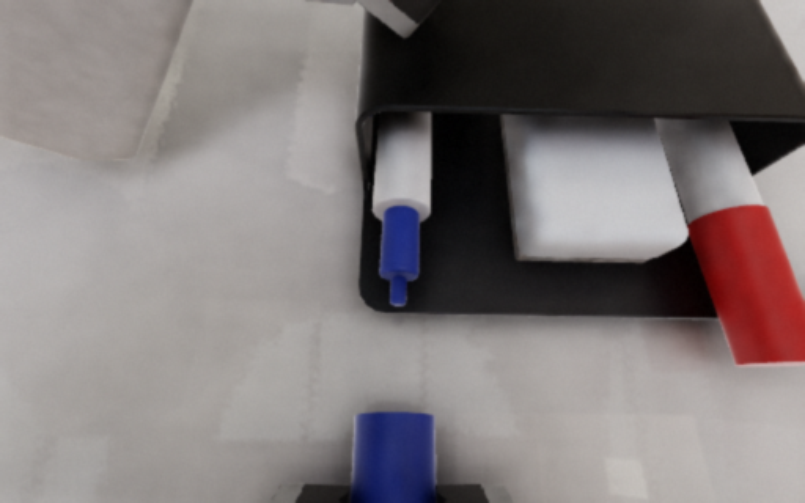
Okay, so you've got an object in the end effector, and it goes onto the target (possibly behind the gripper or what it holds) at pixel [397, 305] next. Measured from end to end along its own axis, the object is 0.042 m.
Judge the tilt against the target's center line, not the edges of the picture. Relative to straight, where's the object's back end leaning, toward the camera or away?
It's leaning toward the camera.

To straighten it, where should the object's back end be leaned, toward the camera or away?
It should be leaned away from the camera.
